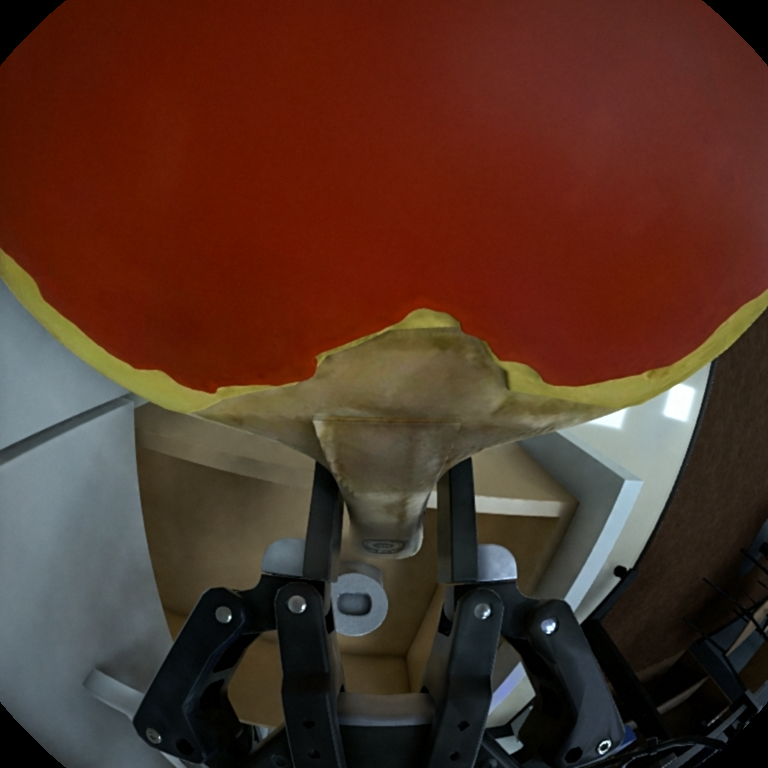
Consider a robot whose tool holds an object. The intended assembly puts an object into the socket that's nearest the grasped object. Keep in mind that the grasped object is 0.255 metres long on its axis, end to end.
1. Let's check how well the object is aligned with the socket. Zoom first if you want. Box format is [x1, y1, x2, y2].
[160, 310, 570, 720]
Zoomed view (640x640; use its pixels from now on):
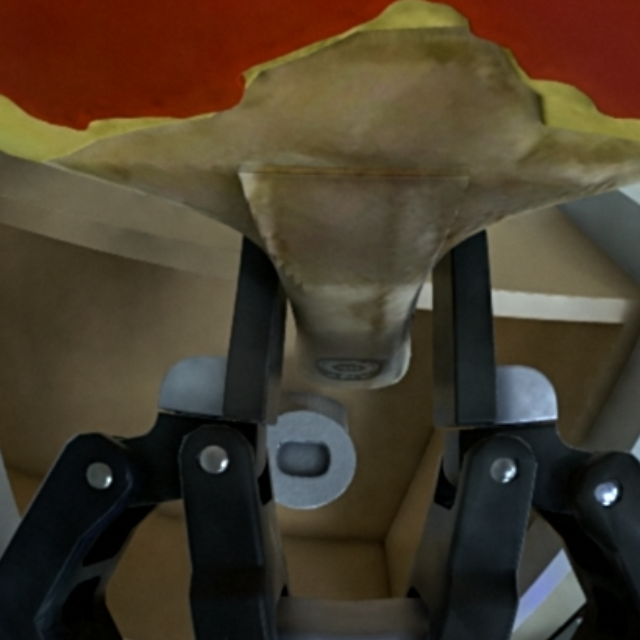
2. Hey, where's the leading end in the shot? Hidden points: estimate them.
[352, 349]
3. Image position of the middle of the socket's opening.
[303, 458]
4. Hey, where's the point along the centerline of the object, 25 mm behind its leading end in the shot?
[355, 325]
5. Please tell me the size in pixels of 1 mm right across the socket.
1.6
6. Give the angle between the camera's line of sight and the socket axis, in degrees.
8°
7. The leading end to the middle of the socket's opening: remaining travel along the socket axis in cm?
Can't tell exactly from nearly end-on: probably 17.60 to 21.30 cm. A look from the side would help.
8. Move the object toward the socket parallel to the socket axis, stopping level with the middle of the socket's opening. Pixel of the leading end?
[308, 448]
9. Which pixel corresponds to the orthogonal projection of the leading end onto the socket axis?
[343, 370]
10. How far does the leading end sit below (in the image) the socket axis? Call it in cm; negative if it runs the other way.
-0.68
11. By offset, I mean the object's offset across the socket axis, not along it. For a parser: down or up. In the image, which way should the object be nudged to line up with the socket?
down
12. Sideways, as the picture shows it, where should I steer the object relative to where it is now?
Further left
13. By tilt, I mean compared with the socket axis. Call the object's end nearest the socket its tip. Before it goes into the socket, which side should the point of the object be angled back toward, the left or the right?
It should be angled back toward the left.
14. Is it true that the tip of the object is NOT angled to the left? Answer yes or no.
yes
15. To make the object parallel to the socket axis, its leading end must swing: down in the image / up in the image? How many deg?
down, 6°
